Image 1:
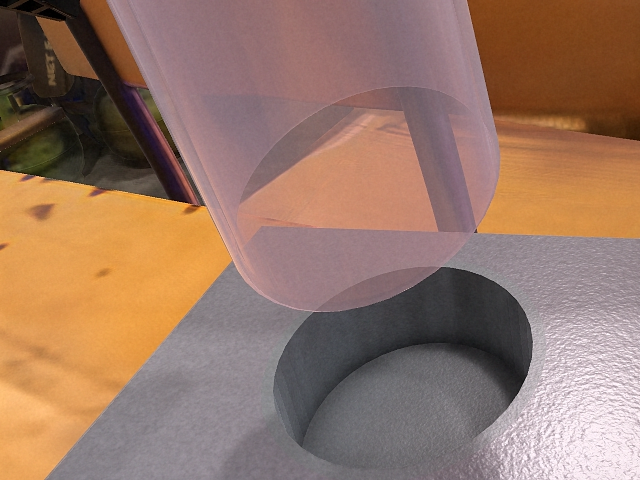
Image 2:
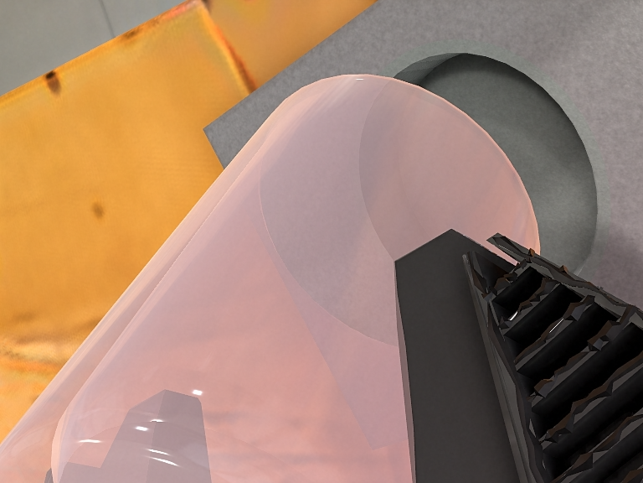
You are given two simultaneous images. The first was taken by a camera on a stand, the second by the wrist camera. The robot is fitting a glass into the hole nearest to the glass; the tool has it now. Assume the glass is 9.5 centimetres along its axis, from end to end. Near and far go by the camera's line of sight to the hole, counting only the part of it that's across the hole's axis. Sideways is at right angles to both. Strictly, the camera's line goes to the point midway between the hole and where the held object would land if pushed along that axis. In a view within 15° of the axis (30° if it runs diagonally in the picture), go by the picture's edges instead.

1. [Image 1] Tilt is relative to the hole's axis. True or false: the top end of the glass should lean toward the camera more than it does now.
False
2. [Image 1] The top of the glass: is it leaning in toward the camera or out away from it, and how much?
In toward the camera, 16 degrees
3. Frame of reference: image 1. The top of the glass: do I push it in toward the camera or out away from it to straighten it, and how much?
Out away from the camera, 16 degrees
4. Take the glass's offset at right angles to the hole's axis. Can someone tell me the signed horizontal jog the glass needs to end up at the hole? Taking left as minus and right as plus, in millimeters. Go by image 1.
+1 mm
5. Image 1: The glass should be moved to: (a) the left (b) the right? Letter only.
b
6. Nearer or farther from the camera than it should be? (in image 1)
farther
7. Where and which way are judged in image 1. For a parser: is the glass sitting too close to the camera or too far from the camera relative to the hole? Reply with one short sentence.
It is too far from the camera.
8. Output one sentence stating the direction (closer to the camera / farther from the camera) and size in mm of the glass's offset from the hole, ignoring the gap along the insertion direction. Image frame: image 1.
The glass is 3 mm farther from the camera.
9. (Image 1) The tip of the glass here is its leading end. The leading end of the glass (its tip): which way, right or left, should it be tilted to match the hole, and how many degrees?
Left, 4°
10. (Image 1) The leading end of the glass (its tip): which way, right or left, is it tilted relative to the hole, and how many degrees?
Right, 4°
